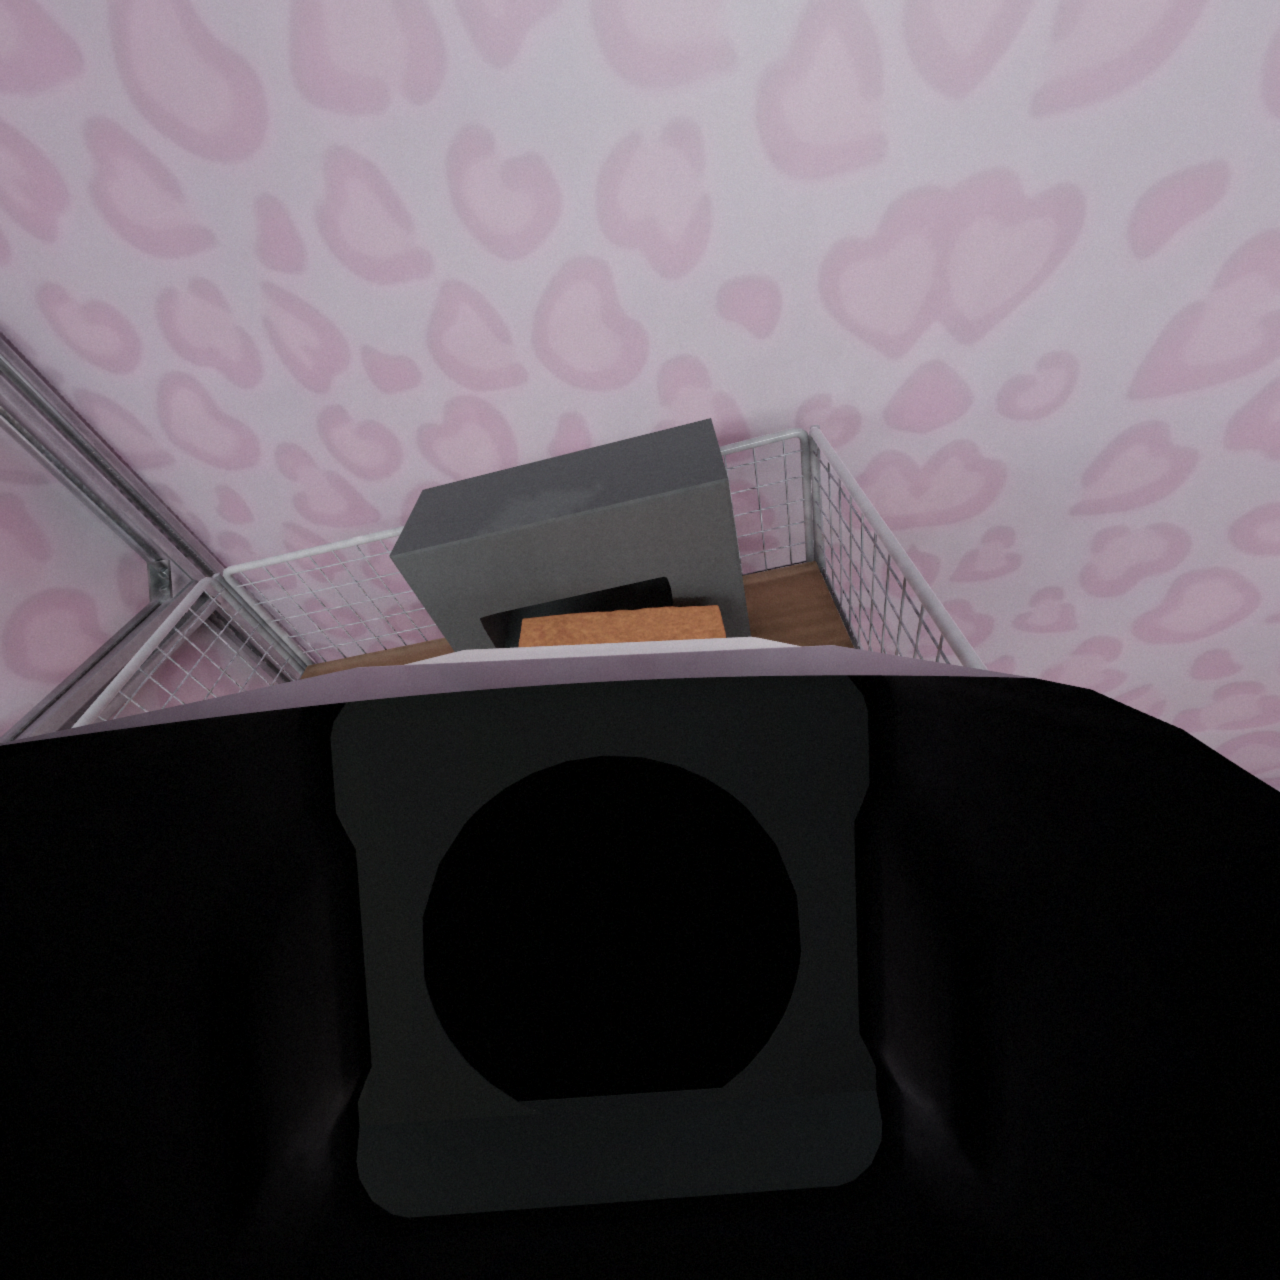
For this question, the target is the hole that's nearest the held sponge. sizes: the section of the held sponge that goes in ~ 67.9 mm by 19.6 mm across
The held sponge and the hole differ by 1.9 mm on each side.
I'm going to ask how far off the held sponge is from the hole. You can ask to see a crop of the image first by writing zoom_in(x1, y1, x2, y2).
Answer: zoom_in(360, 320, 840, 800)
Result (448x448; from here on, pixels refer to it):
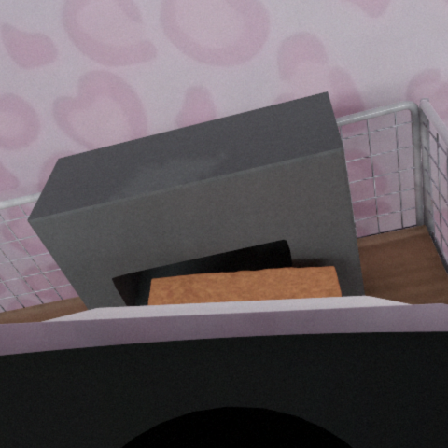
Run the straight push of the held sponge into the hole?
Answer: No. Swing the held sponge's tail end 4° toward the viewer, pivoting on its leading end. Turn it 12° anticlockwise, as seen from its tail end. Shift the held sponge 15.0 mm to the left and 8.2 mm away from the viewer. Then slide it straight in.
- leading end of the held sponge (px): (243, 284)
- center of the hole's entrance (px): (205, 280)
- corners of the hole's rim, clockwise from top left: (108, 276), (286, 239), (298, 283), (132, 316)
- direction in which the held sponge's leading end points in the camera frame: [-0.05, -0.75, 0.66]
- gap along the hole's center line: 10.4 mm
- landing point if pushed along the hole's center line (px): (243, 266)
